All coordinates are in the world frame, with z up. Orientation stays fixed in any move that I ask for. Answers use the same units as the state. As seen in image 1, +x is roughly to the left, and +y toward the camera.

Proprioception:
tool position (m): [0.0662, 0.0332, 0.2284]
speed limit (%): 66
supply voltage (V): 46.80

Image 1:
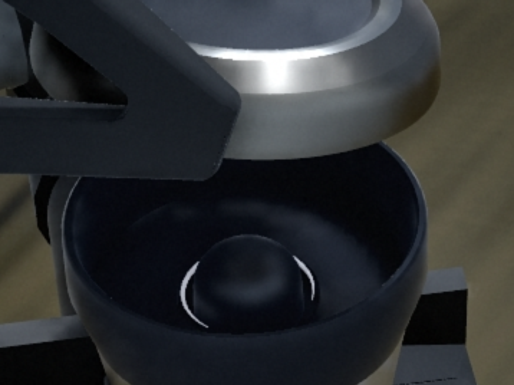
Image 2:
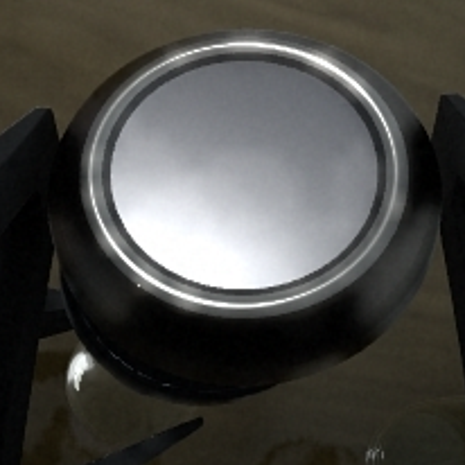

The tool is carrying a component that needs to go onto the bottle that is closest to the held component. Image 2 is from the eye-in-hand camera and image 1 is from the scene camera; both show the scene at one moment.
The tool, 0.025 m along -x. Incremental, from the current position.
[-0.0250, 0.0000, 0.0000]
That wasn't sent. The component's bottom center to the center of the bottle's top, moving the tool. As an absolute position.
[0.0661, 0.0326, 0.1971]
